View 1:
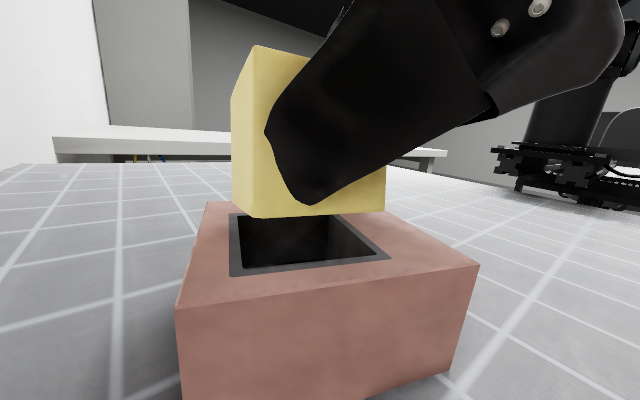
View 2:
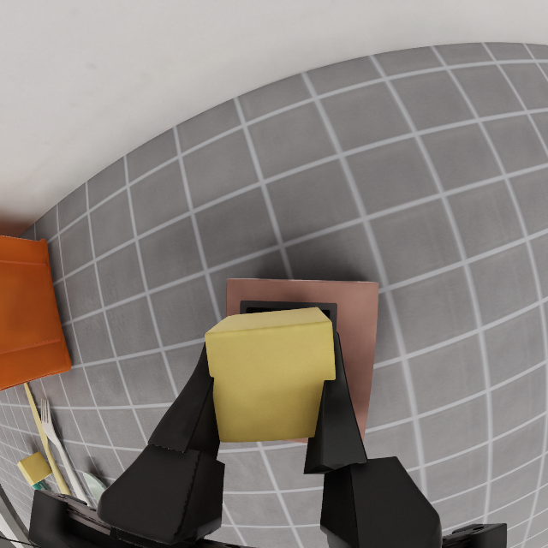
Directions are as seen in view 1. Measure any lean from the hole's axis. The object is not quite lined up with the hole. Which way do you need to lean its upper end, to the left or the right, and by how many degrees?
To the right, 3°
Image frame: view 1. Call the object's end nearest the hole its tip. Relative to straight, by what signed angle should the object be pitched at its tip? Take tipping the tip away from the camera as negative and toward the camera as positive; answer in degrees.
-11°
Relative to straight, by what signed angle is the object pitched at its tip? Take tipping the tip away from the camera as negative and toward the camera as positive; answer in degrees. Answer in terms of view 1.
+11°
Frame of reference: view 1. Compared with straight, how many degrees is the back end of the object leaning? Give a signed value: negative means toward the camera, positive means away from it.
+11°
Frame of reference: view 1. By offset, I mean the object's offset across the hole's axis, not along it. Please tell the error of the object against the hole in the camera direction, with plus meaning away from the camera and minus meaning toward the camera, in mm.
-1.6 mm
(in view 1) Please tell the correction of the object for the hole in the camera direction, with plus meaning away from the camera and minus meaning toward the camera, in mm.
+1.6 mm
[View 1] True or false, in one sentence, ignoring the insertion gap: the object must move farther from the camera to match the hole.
True, it must move farther from the camera.
